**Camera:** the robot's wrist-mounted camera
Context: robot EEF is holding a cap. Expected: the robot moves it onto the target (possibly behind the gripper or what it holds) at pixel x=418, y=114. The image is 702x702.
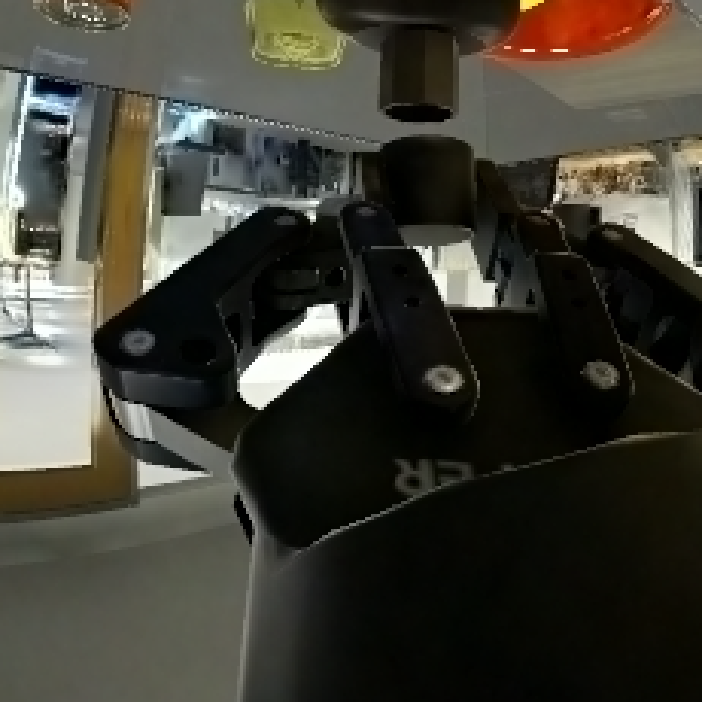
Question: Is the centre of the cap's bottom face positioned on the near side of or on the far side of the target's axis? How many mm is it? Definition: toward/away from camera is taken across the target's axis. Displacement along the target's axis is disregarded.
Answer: Hard to tell from this view: probably between 3.0 mm to the near side and 13.0 mm to the far side. A closer look or another angle would help.

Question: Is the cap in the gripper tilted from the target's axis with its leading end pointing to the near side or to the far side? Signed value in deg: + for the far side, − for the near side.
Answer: +11

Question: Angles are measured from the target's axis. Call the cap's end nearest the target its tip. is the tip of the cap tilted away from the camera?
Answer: yes

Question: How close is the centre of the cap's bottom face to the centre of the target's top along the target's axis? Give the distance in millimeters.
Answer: 11.8 mm

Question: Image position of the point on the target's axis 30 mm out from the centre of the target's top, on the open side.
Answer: [415, 211]

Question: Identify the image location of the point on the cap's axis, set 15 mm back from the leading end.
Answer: [425, 200]

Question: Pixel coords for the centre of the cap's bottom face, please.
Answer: [425, 153]

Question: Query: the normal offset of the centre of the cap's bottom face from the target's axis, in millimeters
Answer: 3.5 mm
